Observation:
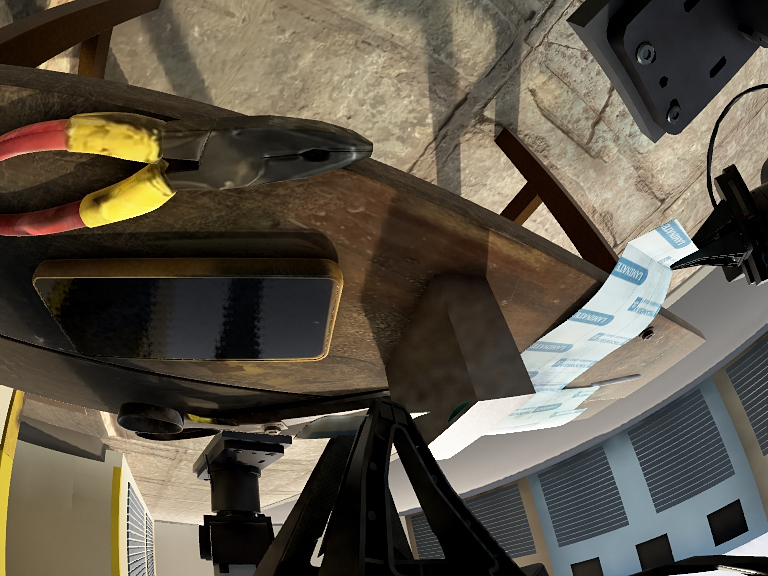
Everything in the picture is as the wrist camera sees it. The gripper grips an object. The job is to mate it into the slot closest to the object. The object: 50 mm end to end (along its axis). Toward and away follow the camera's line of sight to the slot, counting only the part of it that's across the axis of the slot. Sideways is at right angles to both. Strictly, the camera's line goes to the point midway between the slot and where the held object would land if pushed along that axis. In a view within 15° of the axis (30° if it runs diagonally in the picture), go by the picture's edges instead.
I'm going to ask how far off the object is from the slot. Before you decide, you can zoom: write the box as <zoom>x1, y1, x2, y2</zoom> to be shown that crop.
<zoom>260, 276, 560, 576</zoom>
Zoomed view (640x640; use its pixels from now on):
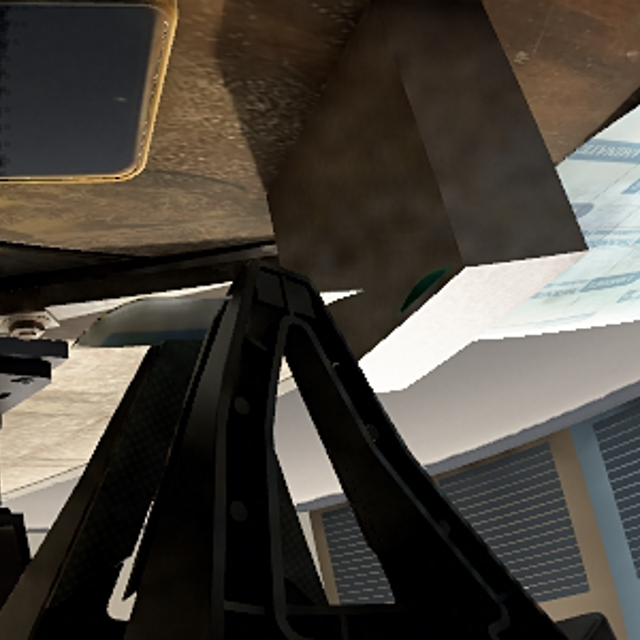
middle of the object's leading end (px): (320, 310)
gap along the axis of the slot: 28.2 mm
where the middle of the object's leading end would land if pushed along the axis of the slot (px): (444, 296)
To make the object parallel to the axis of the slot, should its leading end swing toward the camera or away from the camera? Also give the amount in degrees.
toward, 26.5°
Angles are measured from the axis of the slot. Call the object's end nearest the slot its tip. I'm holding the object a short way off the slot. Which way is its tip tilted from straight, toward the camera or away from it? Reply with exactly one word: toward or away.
away
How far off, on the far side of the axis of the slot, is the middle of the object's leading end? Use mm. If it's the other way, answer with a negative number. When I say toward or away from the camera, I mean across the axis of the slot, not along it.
-9.5
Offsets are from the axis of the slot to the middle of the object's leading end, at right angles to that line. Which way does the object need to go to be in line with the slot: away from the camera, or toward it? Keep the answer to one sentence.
It needs to go away from the camera.
